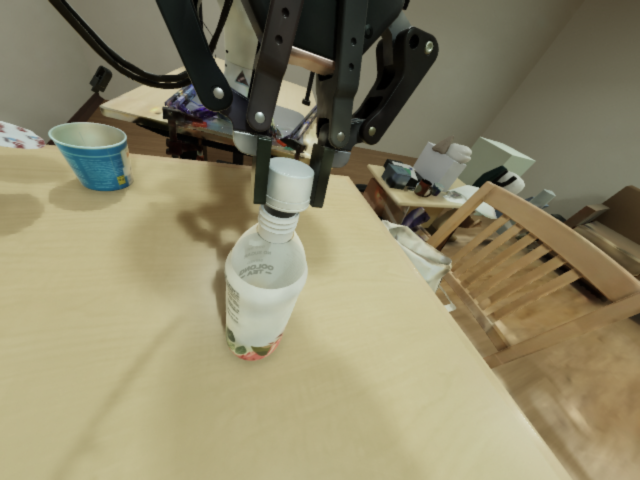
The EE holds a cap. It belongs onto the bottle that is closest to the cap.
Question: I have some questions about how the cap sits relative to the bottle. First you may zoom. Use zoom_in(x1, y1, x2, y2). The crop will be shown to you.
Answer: zoom_in(230, 150, 330, 250)
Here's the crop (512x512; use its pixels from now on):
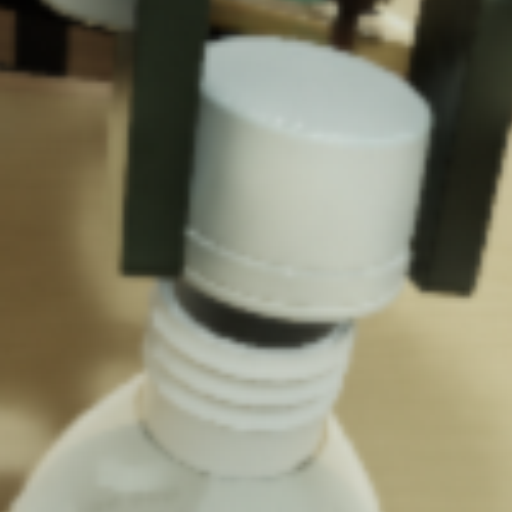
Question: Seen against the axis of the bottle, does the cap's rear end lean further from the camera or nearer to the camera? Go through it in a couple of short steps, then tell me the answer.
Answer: Bottom at [282, 254]
20 mm back along its center line: [309, 109]
If it were straight, that would be at [312, 117]
The difference has a component of 7.9 px further from the camera
At about 3.94 px/mm, that's 7.9 / 3.94 = 2.0 mm
Its rear end leans asin(2.0 / 20) = 6° that way, so its bottom points nearer to the camera
So: Further
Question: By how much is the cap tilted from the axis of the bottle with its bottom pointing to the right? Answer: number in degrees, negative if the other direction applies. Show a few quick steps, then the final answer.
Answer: Bottom at [282, 254]
20 mm back along its center line: [309, 109]
If it were straight, that would be at [312, 117]
The difference has a component of 4.1 px to the left
At about 8.48 px/mm, that's 4.1 / 8.48 = 0.5 mm
Its rear end leans asin(0.5 / 20) = 1° that way, so its bottom points to the right
So: +1
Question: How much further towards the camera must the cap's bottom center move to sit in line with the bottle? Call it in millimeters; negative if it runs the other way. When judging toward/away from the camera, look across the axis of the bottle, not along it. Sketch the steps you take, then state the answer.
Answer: Bottom at [282, 254], bottle at [258, 293]
Gap along the axis ≈ 2.1 mm
Pushed straight on, it lands at [279, 267]
Its miss has a component of 30.7 px further from the camera
Scale that way ≈ 4.49 px/mm
Offset = 30.7 / 4.49 = 6.8 mm
So: +6.8
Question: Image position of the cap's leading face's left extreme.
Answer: [155, 226]
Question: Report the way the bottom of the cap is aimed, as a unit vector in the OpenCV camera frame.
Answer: [-0.26, 0.77, 0.59]
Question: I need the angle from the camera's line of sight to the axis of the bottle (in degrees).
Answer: 54
